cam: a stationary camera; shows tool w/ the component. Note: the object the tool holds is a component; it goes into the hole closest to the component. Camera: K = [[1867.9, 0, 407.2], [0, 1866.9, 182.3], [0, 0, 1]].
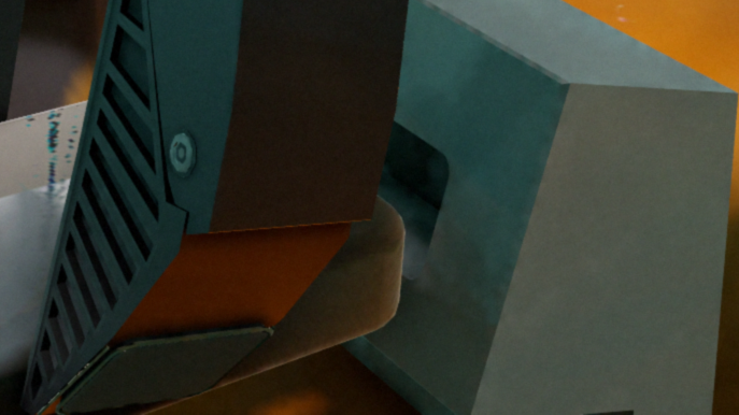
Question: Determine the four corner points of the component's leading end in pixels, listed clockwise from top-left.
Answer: (222, 72), (414, 215), (405, 310), (220, 160)

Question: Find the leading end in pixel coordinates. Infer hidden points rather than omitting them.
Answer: (310, 185)

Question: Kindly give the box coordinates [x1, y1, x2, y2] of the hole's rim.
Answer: [221, 23, 453, 286]

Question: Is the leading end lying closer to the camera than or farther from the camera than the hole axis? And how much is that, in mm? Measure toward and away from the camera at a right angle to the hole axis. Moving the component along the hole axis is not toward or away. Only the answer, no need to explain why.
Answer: 13.8 mm closer

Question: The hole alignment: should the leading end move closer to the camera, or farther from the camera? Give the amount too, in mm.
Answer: 13.8 mm farther

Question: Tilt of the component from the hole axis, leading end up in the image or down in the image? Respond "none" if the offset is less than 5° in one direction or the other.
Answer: Up

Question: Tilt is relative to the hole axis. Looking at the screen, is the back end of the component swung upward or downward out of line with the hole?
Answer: downward

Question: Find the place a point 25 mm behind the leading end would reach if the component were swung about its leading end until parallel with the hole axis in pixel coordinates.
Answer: (179, 184)

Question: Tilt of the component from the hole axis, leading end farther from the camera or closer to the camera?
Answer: Closer

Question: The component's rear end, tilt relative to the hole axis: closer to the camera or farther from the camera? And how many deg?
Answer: 3° farther

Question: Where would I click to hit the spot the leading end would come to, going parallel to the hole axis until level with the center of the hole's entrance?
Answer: (374, 186)

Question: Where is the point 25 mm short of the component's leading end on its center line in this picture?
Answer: (178, 225)

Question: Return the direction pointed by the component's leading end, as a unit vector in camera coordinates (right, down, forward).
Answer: [0.80, -0.25, 0.55]

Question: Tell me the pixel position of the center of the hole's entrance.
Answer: (328, 146)

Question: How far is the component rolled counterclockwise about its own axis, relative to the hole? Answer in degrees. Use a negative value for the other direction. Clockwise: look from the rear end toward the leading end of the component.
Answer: -3

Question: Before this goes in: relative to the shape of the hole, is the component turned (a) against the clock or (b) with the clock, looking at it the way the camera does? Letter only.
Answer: b

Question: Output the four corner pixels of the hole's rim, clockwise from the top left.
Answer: (248, 23), (453, 160), (417, 286), (221, 135)
